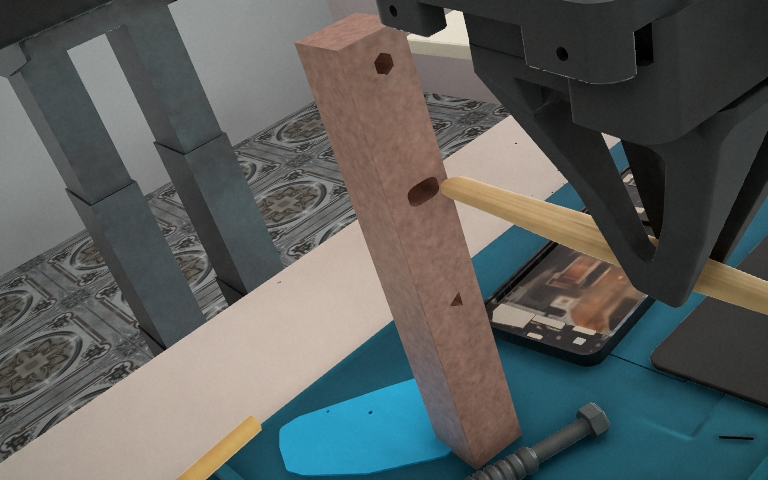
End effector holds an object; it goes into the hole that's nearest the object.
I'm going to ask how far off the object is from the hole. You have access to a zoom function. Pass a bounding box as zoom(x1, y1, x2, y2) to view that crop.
zoom(380, 120, 500, 240)
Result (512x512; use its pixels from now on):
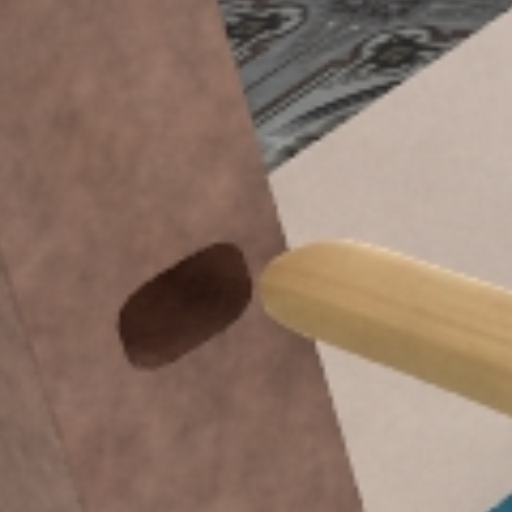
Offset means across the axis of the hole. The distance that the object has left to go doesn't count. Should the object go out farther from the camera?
No
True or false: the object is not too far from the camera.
False
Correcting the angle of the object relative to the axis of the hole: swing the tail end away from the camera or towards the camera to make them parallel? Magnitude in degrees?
Towards, 1°
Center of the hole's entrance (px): [185, 306]
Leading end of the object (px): [281, 269]
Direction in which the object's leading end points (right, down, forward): [-0.56, -0.27, 0.78]
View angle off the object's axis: 41°
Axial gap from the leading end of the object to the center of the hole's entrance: 6.7 mm
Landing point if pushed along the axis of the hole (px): [232, 251]
